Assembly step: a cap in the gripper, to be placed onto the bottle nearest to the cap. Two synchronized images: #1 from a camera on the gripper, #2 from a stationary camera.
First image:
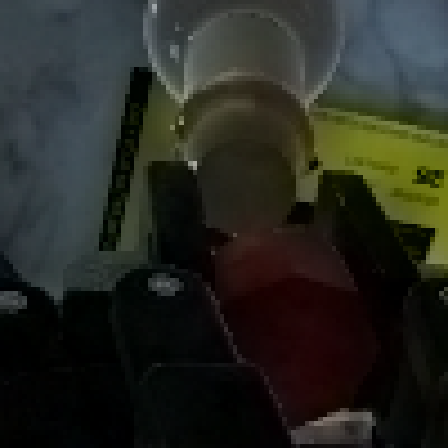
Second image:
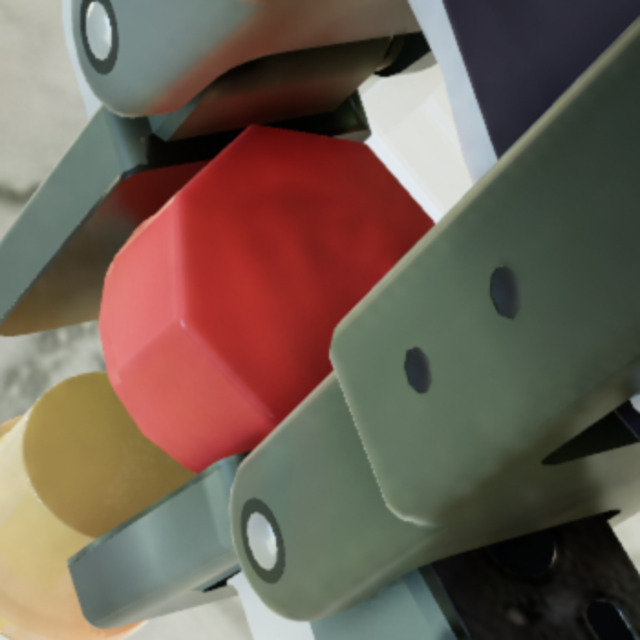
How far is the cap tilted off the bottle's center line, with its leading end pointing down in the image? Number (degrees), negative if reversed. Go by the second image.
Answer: -7

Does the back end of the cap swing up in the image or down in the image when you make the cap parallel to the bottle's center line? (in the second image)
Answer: Up

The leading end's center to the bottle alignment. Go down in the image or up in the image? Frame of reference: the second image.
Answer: Up

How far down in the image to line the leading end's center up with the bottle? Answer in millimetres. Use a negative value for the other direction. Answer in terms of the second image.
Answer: -4.3

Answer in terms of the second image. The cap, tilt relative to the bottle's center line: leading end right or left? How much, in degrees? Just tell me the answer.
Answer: Left, 7°

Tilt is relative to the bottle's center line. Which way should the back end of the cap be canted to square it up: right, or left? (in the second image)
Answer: It should be canted left.

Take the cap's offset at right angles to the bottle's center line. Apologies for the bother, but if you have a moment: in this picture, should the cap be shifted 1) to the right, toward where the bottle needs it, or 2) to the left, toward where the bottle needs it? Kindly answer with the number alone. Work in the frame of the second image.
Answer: 2

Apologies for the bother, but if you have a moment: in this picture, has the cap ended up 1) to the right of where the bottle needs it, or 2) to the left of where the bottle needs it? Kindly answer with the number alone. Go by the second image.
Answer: 1
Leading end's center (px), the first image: (271, 302)
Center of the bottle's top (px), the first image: (243, 189)
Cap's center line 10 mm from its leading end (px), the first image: (284, 338)
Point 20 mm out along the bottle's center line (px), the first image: (241, 249)
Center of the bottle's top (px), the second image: (113, 455)
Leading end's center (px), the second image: (235, 341)
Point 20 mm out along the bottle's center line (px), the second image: (171, 364)
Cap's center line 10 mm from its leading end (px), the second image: (293, 297)
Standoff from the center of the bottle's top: 33.5 mm
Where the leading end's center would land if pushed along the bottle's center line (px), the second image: (127, 497)
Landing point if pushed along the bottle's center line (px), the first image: (269, 194)

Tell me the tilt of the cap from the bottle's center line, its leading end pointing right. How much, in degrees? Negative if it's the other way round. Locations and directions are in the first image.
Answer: -9

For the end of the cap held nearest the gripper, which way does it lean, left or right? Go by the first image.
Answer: right
